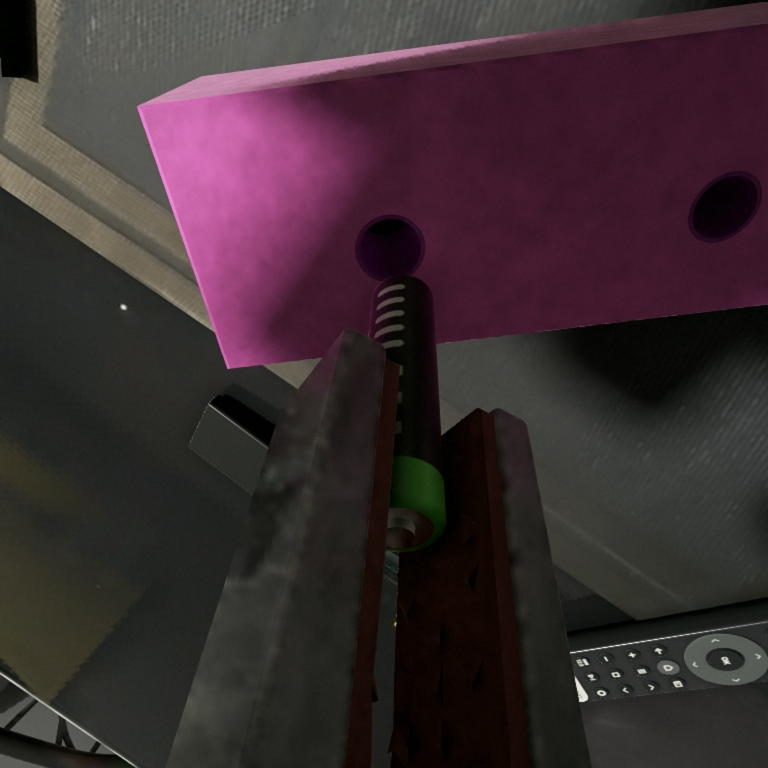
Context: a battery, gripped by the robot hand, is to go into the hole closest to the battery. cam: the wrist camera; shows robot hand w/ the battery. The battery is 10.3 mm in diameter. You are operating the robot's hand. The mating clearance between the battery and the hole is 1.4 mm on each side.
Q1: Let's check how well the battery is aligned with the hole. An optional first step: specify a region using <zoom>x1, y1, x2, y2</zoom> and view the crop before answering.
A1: <zoom>180, 130, 570, 520</zoom>
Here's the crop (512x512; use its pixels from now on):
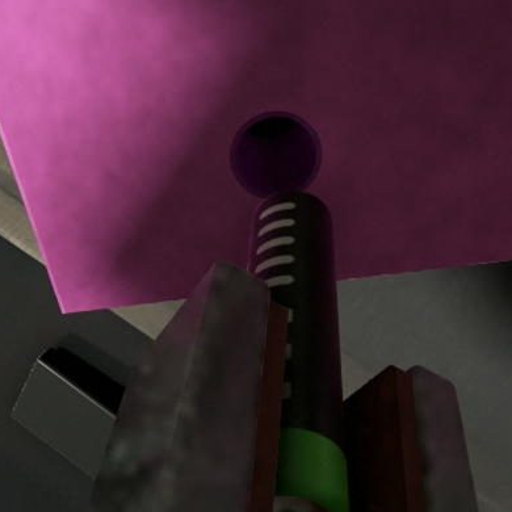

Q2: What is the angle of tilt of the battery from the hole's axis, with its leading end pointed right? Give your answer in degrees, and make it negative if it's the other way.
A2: 6

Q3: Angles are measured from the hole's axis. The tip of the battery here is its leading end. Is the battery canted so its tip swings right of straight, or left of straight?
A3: Right

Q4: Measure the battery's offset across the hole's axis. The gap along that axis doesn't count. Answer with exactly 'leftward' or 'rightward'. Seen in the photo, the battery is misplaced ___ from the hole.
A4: rightward

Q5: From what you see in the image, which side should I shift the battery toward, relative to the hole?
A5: The left

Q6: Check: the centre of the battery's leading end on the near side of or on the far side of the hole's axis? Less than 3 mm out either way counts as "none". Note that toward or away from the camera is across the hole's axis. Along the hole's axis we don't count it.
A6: none

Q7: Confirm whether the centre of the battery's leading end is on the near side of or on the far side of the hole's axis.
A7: Near side

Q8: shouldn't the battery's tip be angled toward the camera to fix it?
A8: no

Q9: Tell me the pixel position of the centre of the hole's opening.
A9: [276, 157]

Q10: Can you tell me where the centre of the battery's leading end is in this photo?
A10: [292, 223]

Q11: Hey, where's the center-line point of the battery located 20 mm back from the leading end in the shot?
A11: [289, 329]

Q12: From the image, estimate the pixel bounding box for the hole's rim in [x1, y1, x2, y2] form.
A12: [235, 116, 316, 194]

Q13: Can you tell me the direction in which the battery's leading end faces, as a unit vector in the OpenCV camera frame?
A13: [0.04, -0.67, 0.74]

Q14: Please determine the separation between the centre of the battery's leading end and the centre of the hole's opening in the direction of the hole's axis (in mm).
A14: 27.5

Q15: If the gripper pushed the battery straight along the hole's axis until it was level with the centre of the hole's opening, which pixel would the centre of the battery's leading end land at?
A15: [278, 144]

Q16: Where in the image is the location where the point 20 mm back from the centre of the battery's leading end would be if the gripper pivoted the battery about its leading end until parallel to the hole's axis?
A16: [308, 311]
